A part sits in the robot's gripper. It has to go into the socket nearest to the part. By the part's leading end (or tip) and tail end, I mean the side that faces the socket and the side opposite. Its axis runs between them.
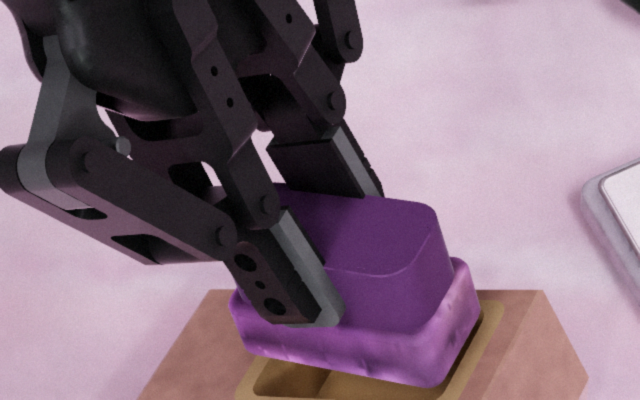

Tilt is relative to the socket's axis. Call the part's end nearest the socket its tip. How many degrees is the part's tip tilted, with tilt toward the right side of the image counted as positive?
-8.1°

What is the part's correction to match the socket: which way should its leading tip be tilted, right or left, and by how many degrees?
Right, 8.1 degrees

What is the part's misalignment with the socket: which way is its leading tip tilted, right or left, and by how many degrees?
Left, 8.1 degrees

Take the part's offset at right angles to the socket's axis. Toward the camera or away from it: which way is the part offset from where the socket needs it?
Toward

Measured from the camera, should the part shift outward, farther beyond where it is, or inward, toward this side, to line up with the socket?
Outward

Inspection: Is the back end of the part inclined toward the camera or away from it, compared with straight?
The back end is inclined 8.6° toward the camera.

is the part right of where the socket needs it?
yes

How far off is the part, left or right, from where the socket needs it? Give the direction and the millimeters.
2.2 mm right
